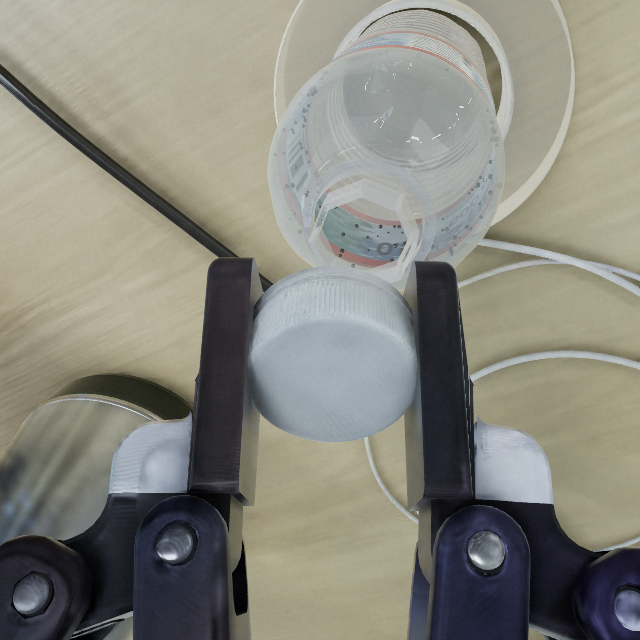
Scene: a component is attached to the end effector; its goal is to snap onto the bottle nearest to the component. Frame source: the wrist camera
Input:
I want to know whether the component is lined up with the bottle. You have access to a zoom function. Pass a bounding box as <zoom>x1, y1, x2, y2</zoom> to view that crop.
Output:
<zoom>130, 90, 520, 480</zoom>
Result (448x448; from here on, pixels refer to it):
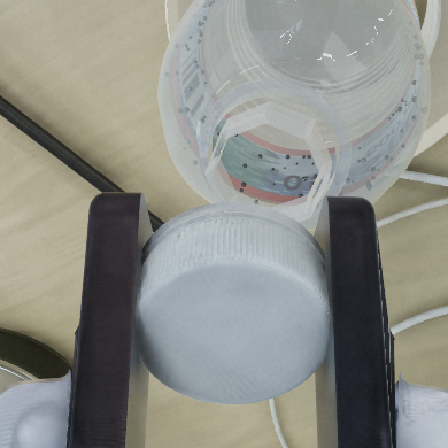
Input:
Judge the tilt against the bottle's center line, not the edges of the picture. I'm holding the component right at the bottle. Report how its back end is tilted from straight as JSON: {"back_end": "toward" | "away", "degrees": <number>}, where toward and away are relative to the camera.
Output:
{"back_end": "away", "degrees": 4}
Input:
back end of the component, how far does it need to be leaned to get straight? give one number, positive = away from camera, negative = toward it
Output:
-4°
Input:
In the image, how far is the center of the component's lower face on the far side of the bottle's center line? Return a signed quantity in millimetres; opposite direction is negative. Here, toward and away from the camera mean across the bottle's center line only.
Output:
2
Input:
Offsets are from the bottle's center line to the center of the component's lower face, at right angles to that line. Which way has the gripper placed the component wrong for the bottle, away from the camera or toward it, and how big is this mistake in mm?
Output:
Away from the camera, 2 mm.
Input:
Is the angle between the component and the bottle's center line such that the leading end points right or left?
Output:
Left
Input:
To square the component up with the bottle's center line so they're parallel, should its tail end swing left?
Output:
Yes
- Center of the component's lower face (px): (231, 283)
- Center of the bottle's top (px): (266, 176)
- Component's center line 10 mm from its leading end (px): (231, 328)
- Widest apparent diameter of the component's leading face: 194 px
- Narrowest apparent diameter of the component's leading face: 151 px
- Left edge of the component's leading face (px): (136, 263)
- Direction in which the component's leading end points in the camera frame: [0.02, -0.61, 0.80]
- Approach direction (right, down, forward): [0.19, -0.50, 0.85]
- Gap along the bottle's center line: 35 mm
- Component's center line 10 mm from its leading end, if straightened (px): (219, 321)
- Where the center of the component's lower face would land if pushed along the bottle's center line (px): (263, 187)
